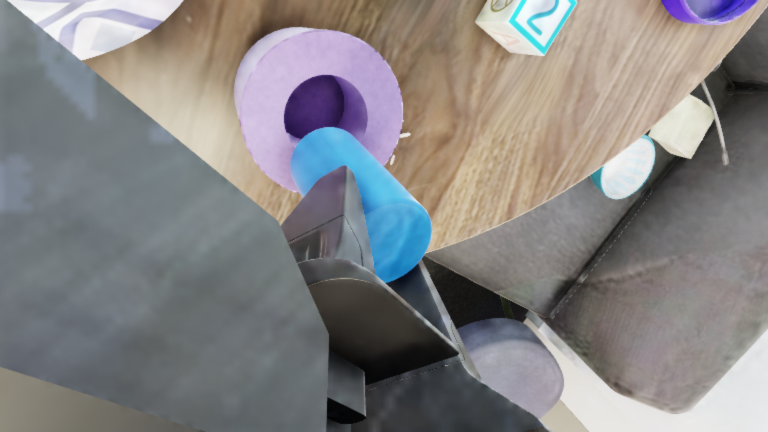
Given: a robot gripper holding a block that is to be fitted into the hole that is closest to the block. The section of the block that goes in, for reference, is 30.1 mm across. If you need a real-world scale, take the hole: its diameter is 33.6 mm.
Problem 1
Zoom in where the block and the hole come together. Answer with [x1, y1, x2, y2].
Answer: [200, 20, 470, 290]
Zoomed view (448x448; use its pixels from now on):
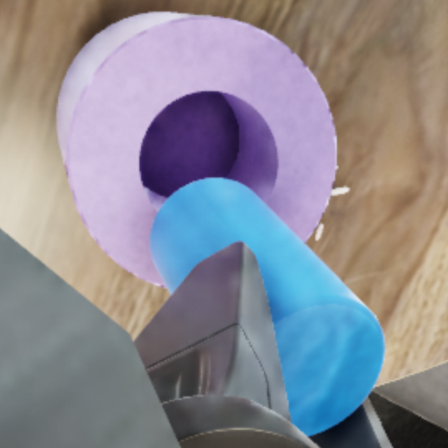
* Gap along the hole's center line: 0.44 cm
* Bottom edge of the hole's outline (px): [214, 234]
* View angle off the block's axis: 30°
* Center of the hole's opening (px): [211, 165]

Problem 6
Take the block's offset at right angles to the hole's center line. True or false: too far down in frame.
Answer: True

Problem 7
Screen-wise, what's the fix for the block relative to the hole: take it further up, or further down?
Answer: Take it further up on the screen.
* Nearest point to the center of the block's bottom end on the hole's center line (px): [215, 169]
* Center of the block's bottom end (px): [210, 236]

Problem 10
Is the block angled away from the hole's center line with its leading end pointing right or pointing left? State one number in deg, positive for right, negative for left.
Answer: -4

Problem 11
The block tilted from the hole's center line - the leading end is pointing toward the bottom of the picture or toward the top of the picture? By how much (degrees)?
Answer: 8° up
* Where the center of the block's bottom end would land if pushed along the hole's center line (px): [206, 231]
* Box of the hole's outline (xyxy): [139, 90, 278, 234]
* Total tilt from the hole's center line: 9°
